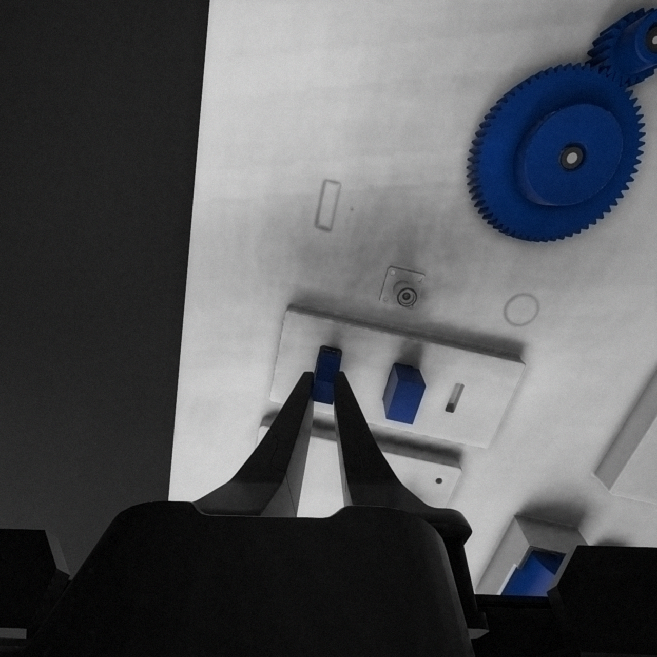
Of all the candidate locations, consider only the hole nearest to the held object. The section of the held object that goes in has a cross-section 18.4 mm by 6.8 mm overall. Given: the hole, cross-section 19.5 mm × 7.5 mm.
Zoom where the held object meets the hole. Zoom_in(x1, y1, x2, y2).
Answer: zoom_in(270, 320, 370, 420)
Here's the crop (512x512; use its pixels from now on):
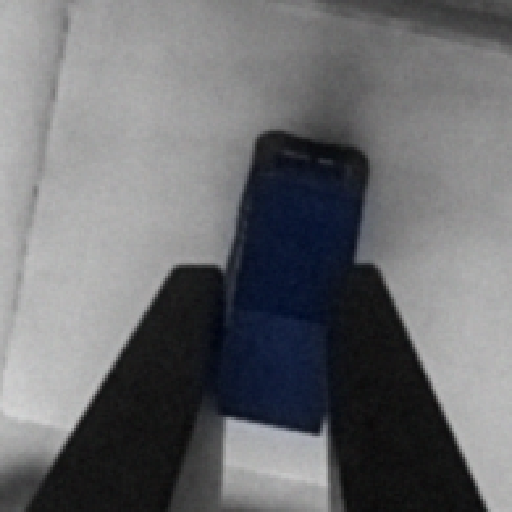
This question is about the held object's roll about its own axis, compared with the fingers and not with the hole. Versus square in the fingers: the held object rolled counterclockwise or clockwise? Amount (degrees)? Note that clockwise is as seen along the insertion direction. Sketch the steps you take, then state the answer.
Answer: Across its leading end, its midline runs from [257, 242] to [327, 256]
Square in the fingers, that would run from [257, 249] to [328, 250]
So it's rolled about 12° clockwise
=> clockwise, 12 deg
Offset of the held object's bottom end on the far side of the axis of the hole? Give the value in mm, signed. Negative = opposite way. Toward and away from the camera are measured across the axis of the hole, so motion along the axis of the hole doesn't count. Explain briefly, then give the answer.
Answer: Leading end at [292, 249], hole at [290, 248]
Gap along the axis ≈ 0.8 mm
Pushed straight in, it lands at [293, 245]
Its miss has a component of 2.5 px towards the camera
Scale that way ≈ 9.47 px/mm
Offset = 2.5 / 9.47 = 0.3 mm
=> -0.3
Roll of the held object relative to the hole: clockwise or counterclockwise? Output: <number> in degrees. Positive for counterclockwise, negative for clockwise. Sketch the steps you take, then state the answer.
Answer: Across its leading end, its midline runs from [257, 242] to [327, 256]
Matched to the hole, that would run from [258, 241] to [327, 257]
So it's rolled about 2° counterclockwise
=> 2
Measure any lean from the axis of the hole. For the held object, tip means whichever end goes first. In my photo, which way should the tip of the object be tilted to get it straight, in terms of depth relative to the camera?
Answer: Toward the camera
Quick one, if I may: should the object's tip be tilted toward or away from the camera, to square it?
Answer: Toward
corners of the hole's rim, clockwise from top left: [273, 148], [351, 165], [306, 344], [231, 327]
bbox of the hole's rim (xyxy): [231, 148, 351, 344]
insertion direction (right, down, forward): [0.05, -0.34, 0.94]
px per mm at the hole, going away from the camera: 9.5
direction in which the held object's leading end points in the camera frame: [0.05, -0.27, 0.96]
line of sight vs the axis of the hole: 26 deg
